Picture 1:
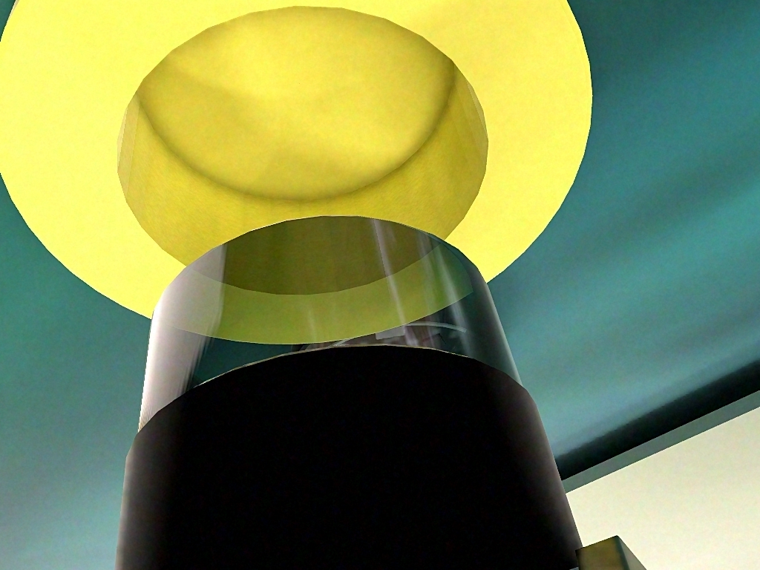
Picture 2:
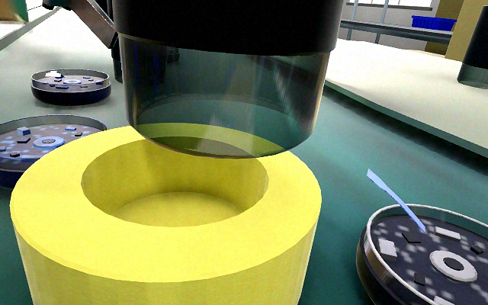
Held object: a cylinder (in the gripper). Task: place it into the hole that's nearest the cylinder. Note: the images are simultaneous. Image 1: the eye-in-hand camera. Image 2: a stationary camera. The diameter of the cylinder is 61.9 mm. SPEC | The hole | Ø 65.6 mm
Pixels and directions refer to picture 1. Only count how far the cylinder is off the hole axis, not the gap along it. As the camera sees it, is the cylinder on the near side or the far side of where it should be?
the far side
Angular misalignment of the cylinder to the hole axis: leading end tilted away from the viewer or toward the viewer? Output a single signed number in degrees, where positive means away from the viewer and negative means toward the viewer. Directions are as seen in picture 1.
0
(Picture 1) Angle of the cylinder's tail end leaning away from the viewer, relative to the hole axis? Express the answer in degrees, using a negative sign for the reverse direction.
0
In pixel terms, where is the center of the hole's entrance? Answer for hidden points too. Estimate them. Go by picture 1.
(309, 178)
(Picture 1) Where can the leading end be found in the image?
(324, 326)
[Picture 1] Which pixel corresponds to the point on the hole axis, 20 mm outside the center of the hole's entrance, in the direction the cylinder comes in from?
(318, 260)
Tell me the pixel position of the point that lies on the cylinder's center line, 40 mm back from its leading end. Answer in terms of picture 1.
(349, 550)
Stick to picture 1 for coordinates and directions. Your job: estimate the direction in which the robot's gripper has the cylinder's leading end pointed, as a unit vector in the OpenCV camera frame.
[-0.14, -0.75, 0.64]
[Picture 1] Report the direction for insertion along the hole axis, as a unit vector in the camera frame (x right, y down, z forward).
[-0.14, -0.76, 0.64]
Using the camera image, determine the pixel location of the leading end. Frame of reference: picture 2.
(222, 122)
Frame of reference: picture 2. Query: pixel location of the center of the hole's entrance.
(180, 170)
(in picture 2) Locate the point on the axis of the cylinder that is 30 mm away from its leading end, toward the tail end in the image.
(228, 24)
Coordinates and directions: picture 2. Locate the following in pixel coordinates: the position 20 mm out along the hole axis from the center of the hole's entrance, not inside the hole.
(180, 119)
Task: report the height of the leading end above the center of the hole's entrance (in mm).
22 mm
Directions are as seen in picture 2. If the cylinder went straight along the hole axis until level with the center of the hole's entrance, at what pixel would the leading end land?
(218, 180)
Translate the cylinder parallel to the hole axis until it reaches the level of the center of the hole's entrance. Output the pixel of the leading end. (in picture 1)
(315, 237)
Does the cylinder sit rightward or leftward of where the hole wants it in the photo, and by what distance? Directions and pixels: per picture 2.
Rightward, 14 mm
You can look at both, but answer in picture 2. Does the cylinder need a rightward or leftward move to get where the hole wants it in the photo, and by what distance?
Leftward, 14 mm
